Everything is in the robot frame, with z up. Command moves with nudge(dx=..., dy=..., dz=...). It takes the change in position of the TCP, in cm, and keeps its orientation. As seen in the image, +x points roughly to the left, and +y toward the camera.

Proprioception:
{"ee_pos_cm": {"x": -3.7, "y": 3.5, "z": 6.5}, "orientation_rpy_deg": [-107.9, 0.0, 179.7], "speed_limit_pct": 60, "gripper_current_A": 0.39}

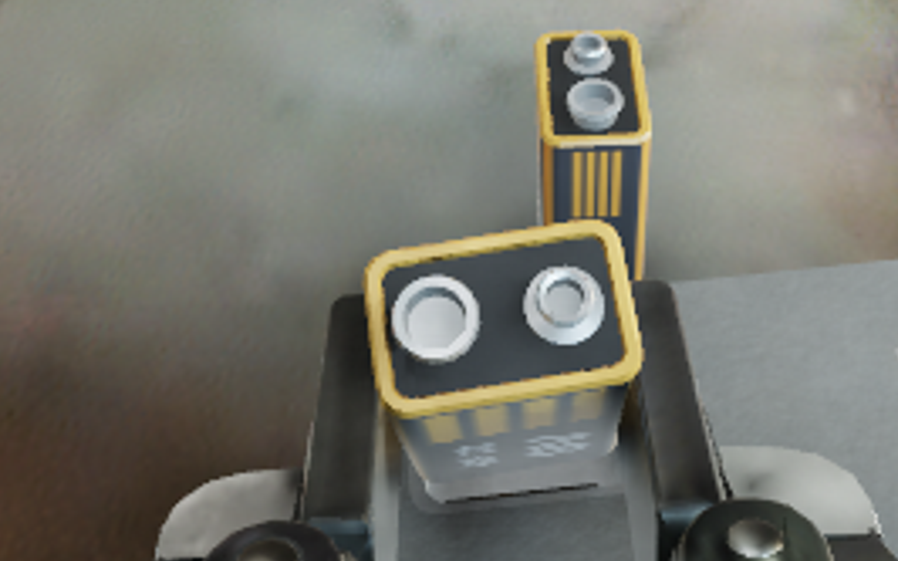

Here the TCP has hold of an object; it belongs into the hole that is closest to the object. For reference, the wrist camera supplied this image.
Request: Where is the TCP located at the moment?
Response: {"x": -3.7, "y": 3.5, "z": 6.5}
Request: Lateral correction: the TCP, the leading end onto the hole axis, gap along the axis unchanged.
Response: nudge(dx=-0.2, dy=0.0, dz=0.0)
